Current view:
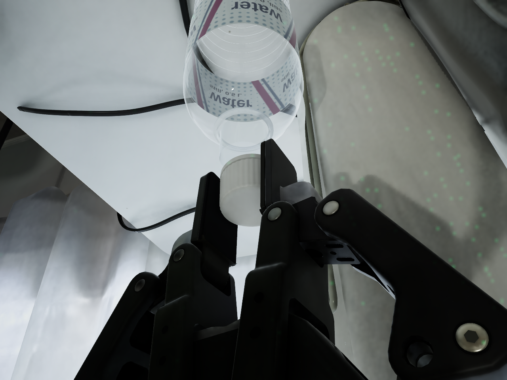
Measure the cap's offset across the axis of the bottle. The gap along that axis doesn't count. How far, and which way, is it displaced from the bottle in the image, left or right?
3.4 mm right
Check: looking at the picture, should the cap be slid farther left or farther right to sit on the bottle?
Farther left
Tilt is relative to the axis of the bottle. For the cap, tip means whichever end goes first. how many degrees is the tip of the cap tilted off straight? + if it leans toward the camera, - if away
-7°
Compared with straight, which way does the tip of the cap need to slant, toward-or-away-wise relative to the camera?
Toward the camera
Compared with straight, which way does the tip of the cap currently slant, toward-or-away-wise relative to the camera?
Away from the camera
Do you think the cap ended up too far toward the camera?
No
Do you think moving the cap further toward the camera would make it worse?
No
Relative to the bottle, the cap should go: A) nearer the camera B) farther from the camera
A
